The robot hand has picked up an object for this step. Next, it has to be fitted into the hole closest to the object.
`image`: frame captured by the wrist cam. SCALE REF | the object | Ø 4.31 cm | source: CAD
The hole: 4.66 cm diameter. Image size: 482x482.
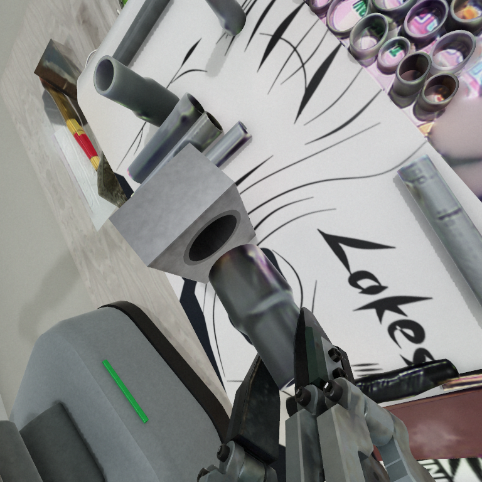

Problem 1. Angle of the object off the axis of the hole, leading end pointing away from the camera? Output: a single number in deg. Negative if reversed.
+17
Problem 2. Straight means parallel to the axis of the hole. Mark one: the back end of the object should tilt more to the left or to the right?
right
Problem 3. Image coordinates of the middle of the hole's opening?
(213, 238)
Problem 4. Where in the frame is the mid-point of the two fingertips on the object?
(286, 327)
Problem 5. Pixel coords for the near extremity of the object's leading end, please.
(224, 253)
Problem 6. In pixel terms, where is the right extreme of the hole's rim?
(236, 217)
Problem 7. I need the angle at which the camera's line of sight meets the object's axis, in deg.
59 degrees
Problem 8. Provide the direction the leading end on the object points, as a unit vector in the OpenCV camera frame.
[-0.49, -0.65, 0.58]
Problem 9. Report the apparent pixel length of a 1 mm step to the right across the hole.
1.3
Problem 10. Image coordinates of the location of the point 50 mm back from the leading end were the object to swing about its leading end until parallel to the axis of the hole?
(287, 319)
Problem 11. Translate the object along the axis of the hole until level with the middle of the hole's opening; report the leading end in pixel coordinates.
(211, 241)
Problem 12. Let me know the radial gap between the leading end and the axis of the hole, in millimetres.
2.5 mm
